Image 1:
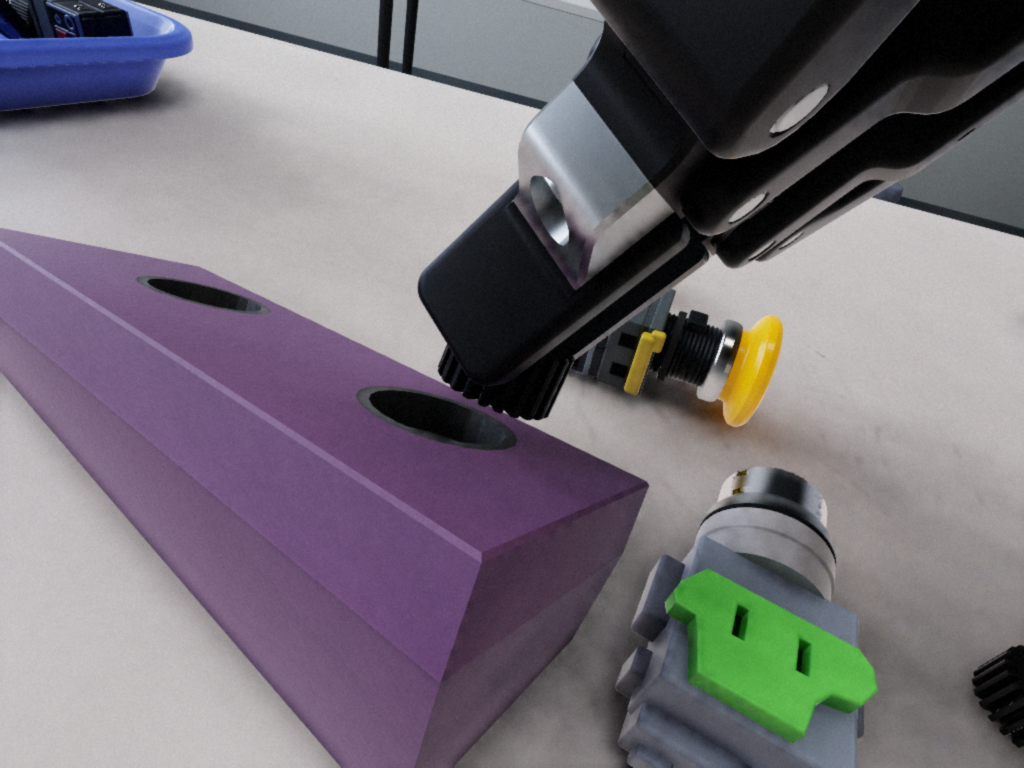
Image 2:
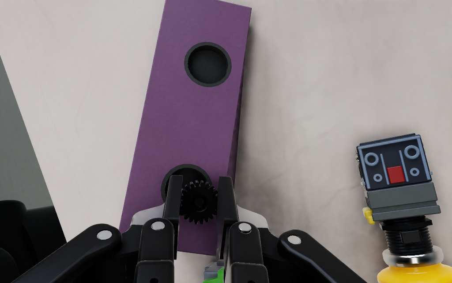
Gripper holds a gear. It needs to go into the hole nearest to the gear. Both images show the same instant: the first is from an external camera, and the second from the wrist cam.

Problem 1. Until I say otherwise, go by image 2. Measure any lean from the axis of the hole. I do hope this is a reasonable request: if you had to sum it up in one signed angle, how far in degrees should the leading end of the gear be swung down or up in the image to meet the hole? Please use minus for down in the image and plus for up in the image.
-7°
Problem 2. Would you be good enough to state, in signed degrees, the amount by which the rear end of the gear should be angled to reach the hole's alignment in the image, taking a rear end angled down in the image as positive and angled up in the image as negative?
-7°
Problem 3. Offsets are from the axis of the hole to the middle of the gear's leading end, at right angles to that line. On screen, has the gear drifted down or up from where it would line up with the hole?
Down
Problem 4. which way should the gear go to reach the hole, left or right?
left
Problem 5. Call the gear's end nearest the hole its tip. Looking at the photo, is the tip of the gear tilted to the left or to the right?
To the right.
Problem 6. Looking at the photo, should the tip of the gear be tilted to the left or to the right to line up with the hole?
To the left.
